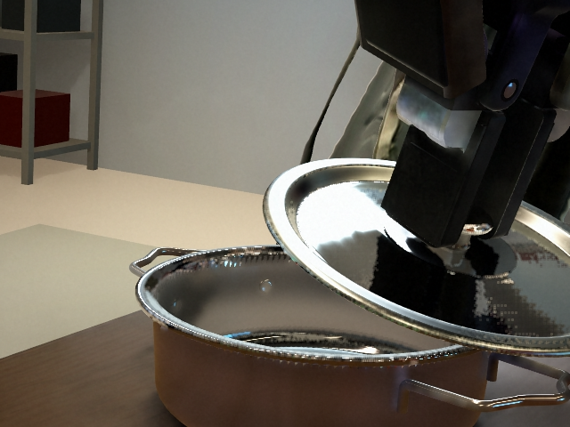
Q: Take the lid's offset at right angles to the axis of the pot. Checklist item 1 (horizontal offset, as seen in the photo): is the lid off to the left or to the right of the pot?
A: Right
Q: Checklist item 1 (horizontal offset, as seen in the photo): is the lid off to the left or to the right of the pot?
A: Right
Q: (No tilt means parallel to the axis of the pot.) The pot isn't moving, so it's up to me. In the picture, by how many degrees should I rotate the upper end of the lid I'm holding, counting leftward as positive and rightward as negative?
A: 12°
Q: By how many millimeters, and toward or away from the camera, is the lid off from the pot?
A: 3.5 mm away from the camera.
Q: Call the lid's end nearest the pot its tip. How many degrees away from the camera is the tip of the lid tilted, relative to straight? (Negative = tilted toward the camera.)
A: 11°
